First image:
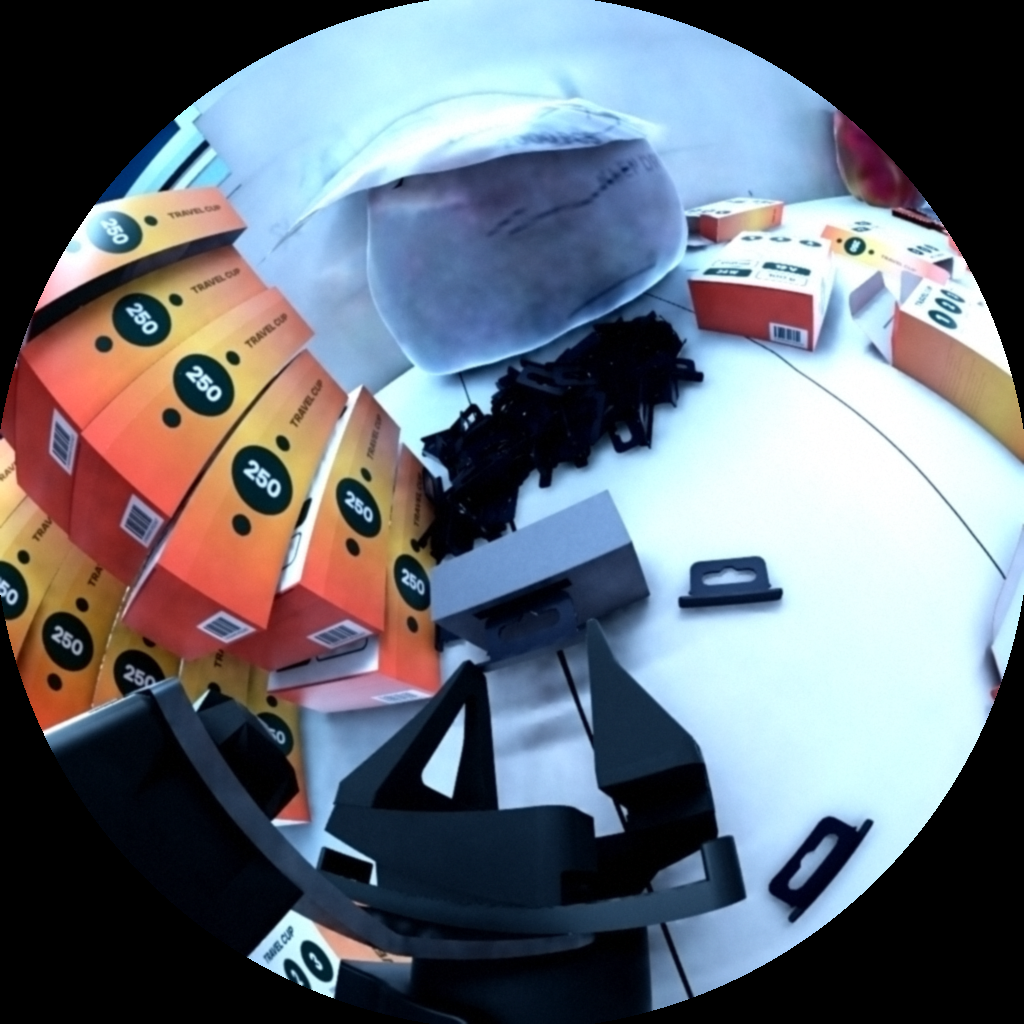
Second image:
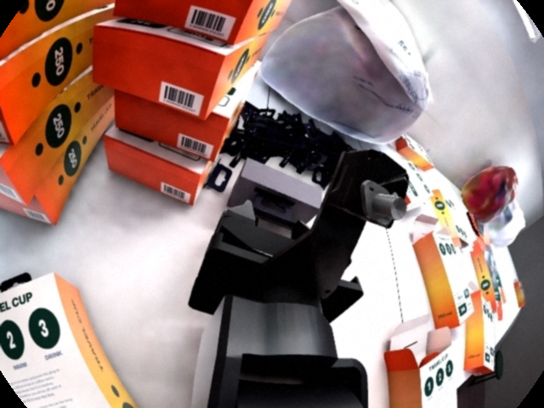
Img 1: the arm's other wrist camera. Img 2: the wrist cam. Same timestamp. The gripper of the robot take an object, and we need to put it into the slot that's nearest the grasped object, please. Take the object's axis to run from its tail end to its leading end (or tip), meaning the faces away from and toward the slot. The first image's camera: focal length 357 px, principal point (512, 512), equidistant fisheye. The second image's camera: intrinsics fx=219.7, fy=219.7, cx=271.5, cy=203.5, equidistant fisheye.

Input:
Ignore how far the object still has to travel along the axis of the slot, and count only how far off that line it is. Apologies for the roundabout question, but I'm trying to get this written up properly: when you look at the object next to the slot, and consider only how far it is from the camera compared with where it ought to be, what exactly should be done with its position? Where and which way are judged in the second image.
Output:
Move it closer to the camera
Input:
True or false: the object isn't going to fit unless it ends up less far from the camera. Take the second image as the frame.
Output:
True
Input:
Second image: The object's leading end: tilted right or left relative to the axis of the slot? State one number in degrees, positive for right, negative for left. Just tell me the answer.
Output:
0
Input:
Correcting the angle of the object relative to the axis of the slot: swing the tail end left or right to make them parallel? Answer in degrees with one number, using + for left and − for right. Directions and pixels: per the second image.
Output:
0
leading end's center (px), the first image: (525, 604)
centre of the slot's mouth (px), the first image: (521, 600)
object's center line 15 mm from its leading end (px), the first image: (530, 634)
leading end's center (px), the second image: (274, 199)
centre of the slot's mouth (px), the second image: (274, 197)
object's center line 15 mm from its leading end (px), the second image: (272, 210)
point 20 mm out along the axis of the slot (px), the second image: (272, 211)
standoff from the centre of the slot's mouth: 1 mm
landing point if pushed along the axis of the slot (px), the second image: (274, 198)
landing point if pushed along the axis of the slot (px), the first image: (524, 602)
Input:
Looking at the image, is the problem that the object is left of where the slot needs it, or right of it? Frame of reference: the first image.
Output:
It's right of it.
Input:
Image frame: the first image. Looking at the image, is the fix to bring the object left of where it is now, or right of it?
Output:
The fix is to bring it left.
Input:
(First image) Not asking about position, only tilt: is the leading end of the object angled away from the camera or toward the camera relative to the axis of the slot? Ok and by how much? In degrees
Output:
0 degrees
